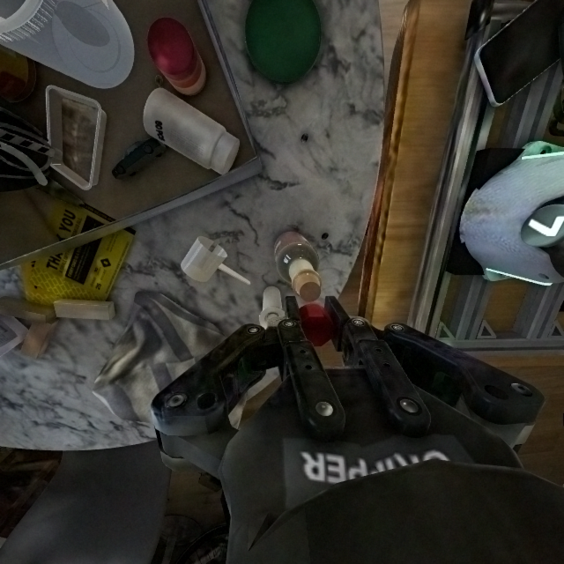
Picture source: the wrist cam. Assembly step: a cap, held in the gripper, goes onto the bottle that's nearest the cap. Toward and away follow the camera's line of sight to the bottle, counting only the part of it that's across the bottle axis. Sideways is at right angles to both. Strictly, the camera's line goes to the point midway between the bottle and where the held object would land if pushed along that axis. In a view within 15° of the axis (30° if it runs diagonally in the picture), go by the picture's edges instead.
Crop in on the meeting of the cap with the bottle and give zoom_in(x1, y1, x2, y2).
zoom_in(270, 270, 370, 370)
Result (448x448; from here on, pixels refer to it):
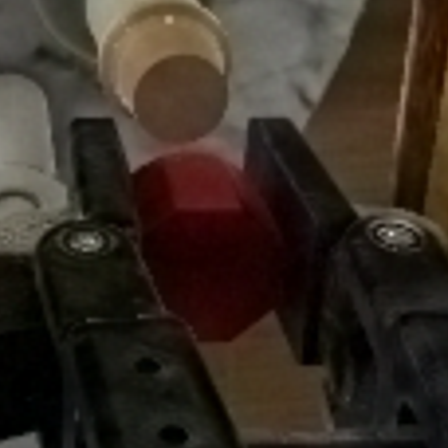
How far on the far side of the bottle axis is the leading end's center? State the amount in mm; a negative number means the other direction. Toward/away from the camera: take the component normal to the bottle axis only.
+3.2
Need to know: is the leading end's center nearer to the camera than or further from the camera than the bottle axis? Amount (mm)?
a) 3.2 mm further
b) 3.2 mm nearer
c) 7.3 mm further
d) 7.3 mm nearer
a
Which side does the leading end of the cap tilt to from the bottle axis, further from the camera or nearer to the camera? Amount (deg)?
5 deg nearer
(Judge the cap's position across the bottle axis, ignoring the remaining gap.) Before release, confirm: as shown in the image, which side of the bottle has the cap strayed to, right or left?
Left
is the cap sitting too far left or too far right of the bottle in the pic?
too far left
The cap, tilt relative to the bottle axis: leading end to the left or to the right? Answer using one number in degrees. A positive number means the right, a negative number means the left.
+2
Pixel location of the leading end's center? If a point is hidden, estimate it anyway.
[184, 219]
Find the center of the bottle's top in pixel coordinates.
[181, 100]
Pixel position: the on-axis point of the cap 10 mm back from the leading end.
[196, 258]
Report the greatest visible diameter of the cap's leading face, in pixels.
155
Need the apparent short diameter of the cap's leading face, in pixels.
130
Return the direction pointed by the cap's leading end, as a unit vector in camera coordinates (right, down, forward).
[-0.06, -0.42, 0.91]
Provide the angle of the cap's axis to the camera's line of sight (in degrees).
35
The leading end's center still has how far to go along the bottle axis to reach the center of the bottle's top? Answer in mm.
34.4 mm
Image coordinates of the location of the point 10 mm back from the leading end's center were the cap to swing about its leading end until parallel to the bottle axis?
[196, 253]
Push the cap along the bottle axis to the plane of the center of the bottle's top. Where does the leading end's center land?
[152, 128]
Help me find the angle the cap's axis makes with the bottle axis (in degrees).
5
